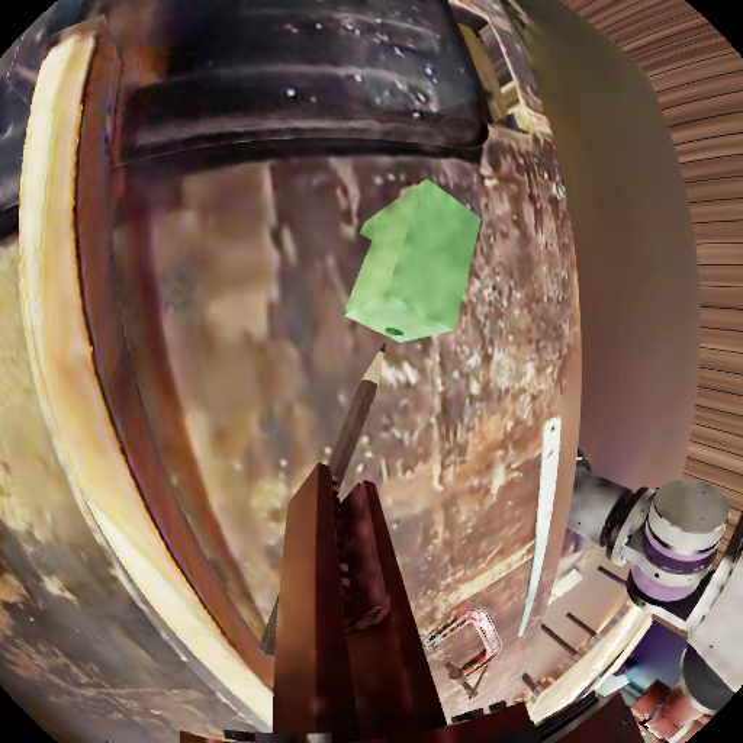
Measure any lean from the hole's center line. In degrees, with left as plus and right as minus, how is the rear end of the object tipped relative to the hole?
+2°
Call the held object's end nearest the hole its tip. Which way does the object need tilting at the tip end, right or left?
Left
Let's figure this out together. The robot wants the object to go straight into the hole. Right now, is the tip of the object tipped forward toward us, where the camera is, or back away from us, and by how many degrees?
Back away from us, 6 degrees.
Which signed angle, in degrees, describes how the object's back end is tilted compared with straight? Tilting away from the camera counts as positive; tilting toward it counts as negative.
-6°
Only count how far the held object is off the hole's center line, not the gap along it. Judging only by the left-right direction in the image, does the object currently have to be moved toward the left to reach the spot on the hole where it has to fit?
No
